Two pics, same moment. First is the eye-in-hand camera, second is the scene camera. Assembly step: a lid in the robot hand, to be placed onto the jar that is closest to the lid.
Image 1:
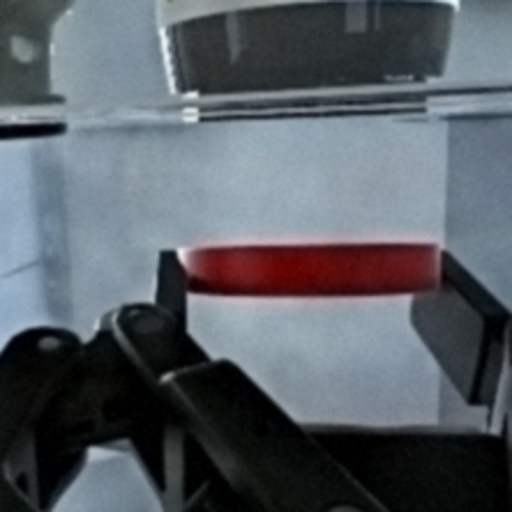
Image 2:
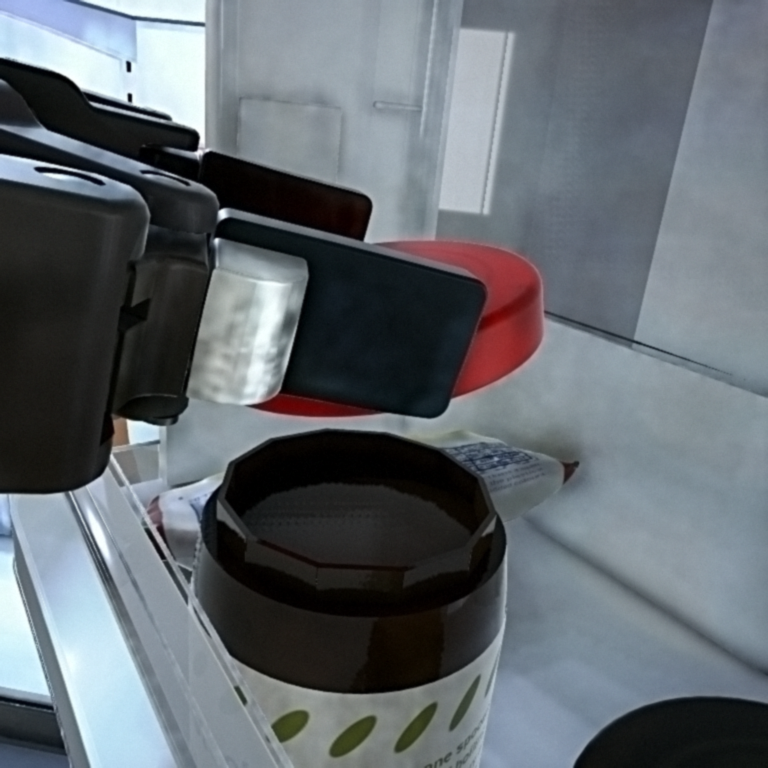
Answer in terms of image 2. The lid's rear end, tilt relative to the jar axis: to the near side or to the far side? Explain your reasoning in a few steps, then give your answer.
Leading end at (373, 338)
10 mm back along its center line: (366, 288)
If it were straight, that would be at (378, 287)
The difference has a component of 0.9 px to the near side
At about 1.3 px/mm, that's 0.9 / 1.3 = 0.7 mm
Its rear end leans asin(0.7 / 10) = 4° that way, so its leading end points to the far side
So: near side
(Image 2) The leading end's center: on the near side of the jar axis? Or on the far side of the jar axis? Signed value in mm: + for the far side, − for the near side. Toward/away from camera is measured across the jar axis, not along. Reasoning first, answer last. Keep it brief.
Image 2: leading end at (373, 338), jar at (358, 486)
Image 1: leading end at (302, 246), jar at (301, 118)
Let g be the gap along the axis, d the offset away from image 2's camera, and s the offset to the right in image 2
s ≈ 0.0 mm
In image 2 it looks 28.3 mm out along the axis: 0.86 g + 0.5 d = 28.3
In image 1 it looks 0.6 mm across the axis (right is positive): 0.89 d - 0.45 s = 0.6
Solving: g = 32.5 mm, d = 0.7 mm
So: 0.7
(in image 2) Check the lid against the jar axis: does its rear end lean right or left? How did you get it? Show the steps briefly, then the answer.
Leading end at (373, 338)
10 mm back along its center line: (366, 288)
If it were straight, that would be at (378, 287)
The difference has a component of 11.2 px left
At about 5.37 px/mm, that's 11.2 / 5.37 = 2.1 mm
Its rear end leans asin(2.1 / 10) = 12° that way, so its leading end points right
So: left
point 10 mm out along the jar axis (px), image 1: (300, 158)
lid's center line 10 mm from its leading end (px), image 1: (303, 285)
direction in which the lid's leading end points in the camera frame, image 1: [-0.02, -1.00, 0.05]
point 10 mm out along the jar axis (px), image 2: (363, 444)
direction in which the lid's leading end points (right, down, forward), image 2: [0.11, 0.90, 0.43]
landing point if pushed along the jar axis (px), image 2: (358, 485)
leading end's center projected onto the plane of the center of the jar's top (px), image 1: (303, 118)
